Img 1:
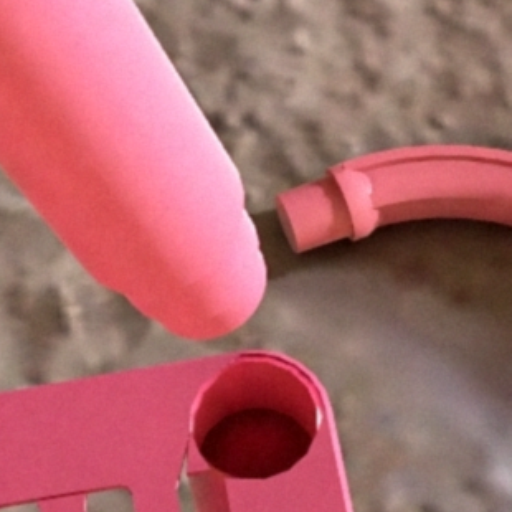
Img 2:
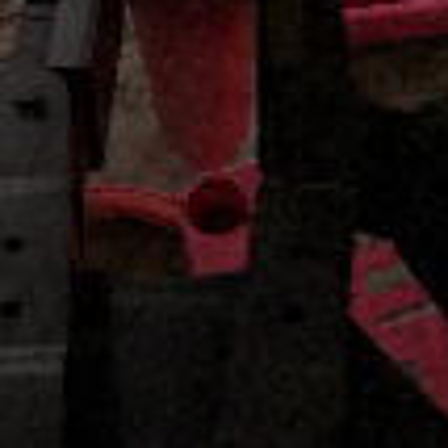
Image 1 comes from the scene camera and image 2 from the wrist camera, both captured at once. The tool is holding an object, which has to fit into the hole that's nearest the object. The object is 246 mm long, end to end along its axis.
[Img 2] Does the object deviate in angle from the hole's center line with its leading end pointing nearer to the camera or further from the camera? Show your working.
If it were straight, the object would be seen about 28° from end-on
It's seen about 15° from end-on
Its back end leans 28 - 15 = 13° nearer to the camera, so its leading end points further from the camera
=> further
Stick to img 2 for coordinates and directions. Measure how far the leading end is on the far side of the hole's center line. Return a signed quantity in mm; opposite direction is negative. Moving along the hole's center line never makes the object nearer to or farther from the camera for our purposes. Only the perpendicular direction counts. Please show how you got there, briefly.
Img 2: leading end at (207, 142), hole at (216, 207)
Img 1: leading end at (206, 282), hole at (253, 420)
Let g be the gap along the axis, d the offset away from img 2's camera, and s the offset to the right in img 2
s ≈ -0.1 mm
In img 2 it looks 18.9 mm out along the axis: 0.42 g + 0.91 d = 18.9
In img 1 it looks -5.1 mm across the axis (right is positive): 1.0 d - 0.06 s = -5.1
Solving: g = 56.1 mm, d = -5.1 mm
=> -5.1
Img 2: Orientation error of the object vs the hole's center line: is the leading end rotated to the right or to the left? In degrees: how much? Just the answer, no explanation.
1 degree left
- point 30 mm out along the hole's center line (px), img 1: (247, 351)
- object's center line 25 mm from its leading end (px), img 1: (155, 211)
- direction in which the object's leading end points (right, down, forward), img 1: [0.36, 0.36, 0.86]
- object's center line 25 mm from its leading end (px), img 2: (204, 117)
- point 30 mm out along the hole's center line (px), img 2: (211, 167)
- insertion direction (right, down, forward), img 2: [0.07, 0.59, 0.81]
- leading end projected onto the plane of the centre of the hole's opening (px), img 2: (218, 220)
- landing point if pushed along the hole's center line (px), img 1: (223, 420)
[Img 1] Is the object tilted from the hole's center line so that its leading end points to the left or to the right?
right
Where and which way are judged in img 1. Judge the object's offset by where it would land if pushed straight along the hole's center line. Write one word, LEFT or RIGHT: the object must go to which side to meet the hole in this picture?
RIGHT
